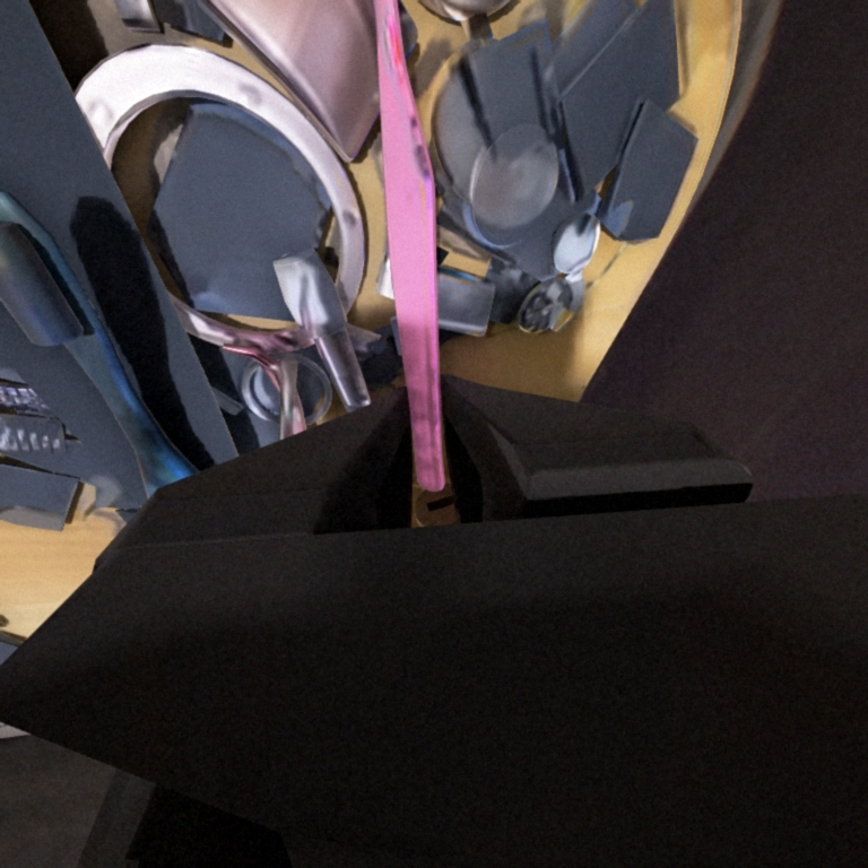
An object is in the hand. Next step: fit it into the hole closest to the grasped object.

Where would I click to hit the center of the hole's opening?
[440, 503]

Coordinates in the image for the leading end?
[430, 489]

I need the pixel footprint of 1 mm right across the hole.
2.4

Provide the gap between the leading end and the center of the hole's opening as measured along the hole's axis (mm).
9.8 mm

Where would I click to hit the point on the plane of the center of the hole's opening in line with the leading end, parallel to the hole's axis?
[436, 504]

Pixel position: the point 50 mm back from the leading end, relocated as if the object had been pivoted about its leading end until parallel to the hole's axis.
[389, 382]

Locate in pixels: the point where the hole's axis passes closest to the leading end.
[435, 488]

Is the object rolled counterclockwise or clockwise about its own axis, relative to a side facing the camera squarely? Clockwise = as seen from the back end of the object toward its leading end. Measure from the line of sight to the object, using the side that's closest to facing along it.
clockwise

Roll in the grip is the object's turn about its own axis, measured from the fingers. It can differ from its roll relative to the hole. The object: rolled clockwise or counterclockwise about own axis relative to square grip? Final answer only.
clockwise

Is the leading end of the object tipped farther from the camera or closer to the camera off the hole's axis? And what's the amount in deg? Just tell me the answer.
farther, 3.8°

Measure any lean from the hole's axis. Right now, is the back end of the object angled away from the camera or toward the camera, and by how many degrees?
Toward the camera, 3.8 degrees

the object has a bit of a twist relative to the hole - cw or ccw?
cw

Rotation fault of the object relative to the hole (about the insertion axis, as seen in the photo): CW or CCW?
CW

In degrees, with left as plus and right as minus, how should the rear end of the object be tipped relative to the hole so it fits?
+11.0°

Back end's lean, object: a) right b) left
a
